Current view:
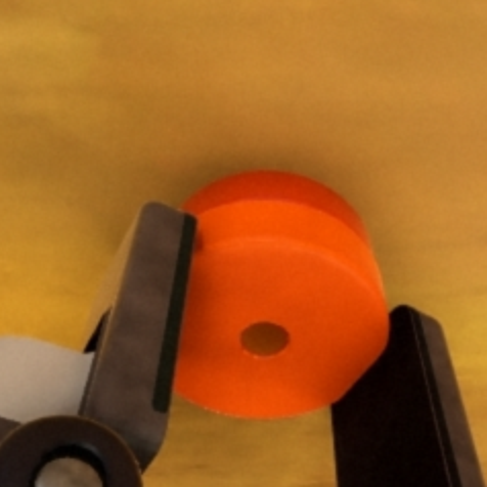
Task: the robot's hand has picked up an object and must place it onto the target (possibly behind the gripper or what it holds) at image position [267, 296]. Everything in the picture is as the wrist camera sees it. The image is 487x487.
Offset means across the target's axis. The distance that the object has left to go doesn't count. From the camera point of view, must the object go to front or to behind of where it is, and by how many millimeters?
To behind, 3.2 mm
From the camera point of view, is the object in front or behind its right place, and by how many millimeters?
In front, 3.2 mm
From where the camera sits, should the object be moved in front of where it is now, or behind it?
behind
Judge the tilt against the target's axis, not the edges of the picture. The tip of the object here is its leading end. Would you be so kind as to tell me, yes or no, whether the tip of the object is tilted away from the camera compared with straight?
No
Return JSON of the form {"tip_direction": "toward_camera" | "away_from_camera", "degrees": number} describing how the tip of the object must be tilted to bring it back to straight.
{"tip_direction": "away_from_camera", "degrees": 2.9}
